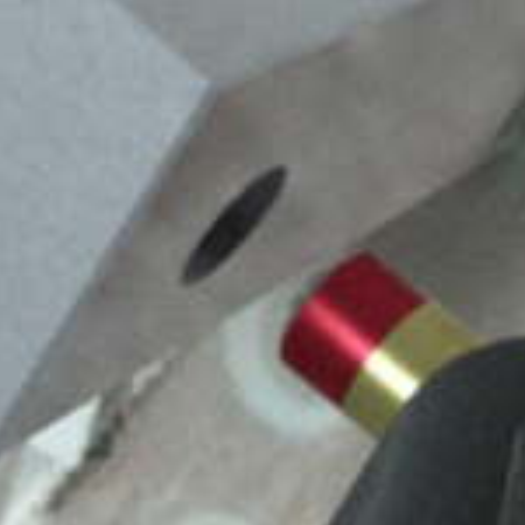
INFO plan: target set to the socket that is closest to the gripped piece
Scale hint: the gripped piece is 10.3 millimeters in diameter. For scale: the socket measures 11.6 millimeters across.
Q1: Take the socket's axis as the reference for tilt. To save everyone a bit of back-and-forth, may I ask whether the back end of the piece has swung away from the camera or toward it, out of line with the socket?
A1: Toward

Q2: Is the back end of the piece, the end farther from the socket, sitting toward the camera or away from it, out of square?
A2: Toward the camera

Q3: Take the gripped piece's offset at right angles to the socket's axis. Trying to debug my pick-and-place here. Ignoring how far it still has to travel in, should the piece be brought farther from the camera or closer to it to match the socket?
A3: Farther

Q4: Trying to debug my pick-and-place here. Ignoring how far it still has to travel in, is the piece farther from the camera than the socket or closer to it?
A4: Closer
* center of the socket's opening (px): x=233, y=226
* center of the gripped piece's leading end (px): x=307, y=289
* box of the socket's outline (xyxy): [180, 166, 286, 286]
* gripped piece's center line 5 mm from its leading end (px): x=360, y=333
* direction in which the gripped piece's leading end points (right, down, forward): [-0.76, -0.63, 0.14]
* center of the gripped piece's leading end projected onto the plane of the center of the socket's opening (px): x=221, y=215
